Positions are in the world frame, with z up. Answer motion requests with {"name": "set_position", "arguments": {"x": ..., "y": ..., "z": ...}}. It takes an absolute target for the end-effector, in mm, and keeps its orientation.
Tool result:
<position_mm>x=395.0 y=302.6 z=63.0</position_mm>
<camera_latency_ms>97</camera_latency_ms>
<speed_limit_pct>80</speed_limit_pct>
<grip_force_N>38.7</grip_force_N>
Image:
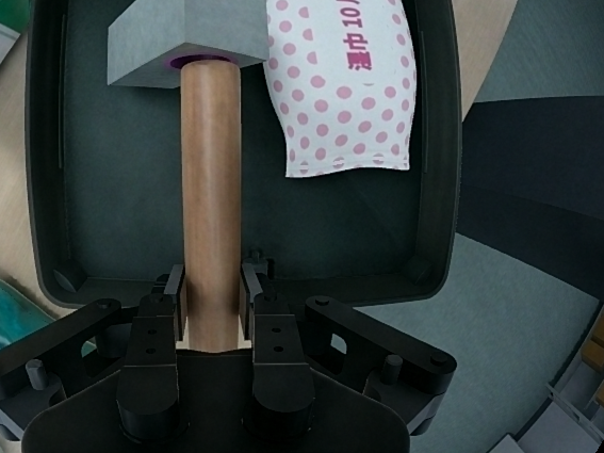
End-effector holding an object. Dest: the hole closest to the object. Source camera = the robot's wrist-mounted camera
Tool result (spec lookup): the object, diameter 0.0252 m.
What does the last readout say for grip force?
38.7 N
